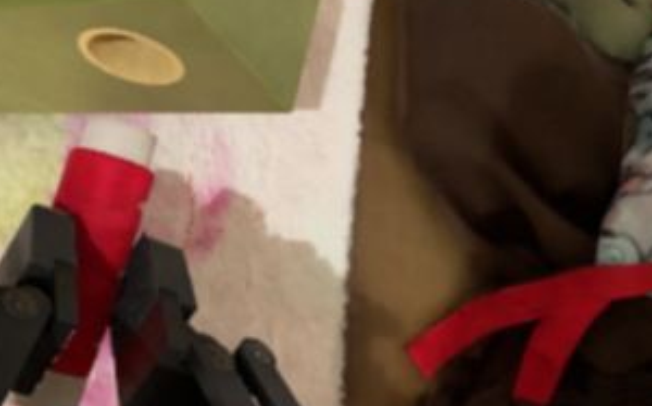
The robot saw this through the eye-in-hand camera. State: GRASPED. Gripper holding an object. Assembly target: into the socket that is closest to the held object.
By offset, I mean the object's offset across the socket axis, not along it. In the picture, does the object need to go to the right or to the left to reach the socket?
It needs to go to the left.
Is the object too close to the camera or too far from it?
Too far
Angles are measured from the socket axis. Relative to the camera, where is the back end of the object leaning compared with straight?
Away from the camera
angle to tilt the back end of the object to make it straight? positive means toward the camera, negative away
+11.3°
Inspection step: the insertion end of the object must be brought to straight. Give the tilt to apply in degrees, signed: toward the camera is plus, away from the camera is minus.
-11.3°
